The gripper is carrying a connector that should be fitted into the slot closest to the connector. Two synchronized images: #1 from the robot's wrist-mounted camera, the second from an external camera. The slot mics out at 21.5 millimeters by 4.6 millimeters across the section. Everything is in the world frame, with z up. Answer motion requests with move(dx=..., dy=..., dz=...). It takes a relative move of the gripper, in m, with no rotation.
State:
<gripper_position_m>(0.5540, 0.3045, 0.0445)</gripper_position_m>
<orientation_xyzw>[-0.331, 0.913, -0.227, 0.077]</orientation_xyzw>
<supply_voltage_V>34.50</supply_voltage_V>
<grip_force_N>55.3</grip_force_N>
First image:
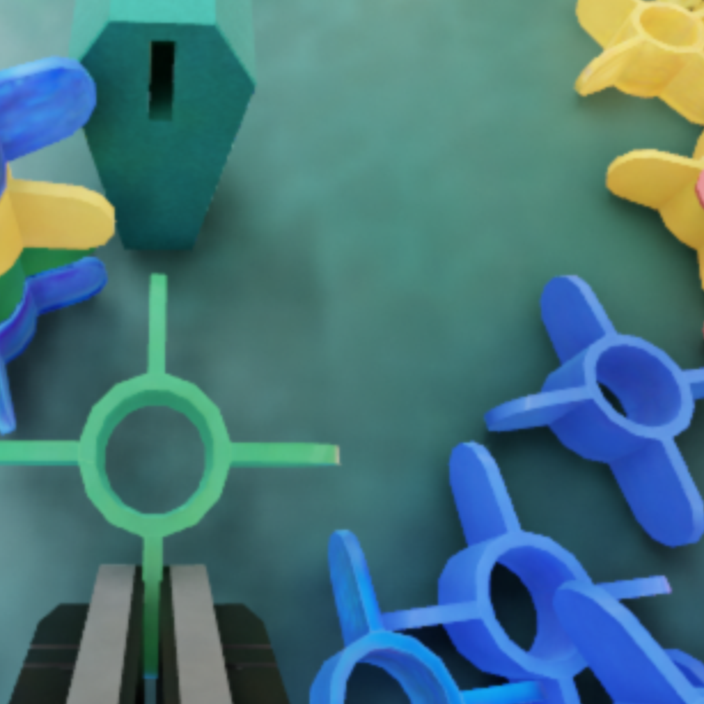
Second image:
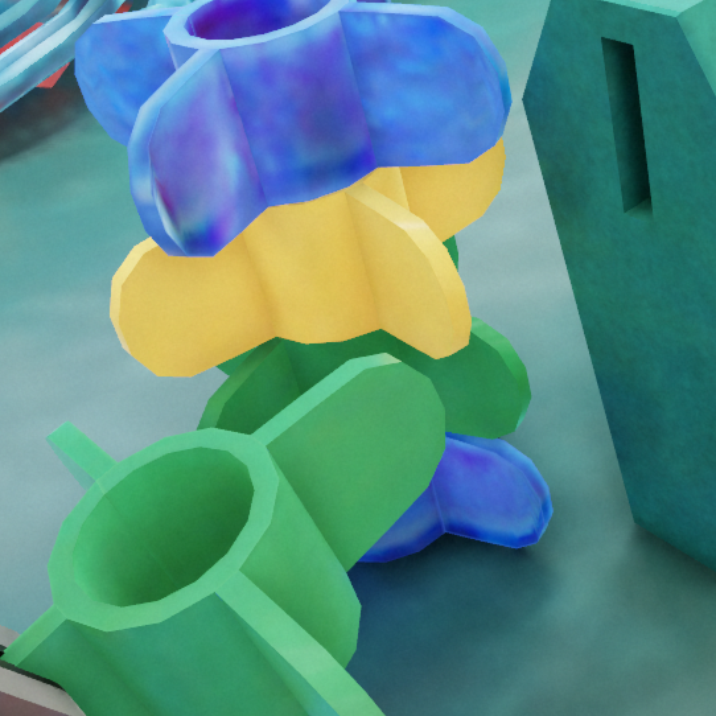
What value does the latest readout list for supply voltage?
34.50 V
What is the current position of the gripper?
(0.5540, 0.3045, 0.0445)
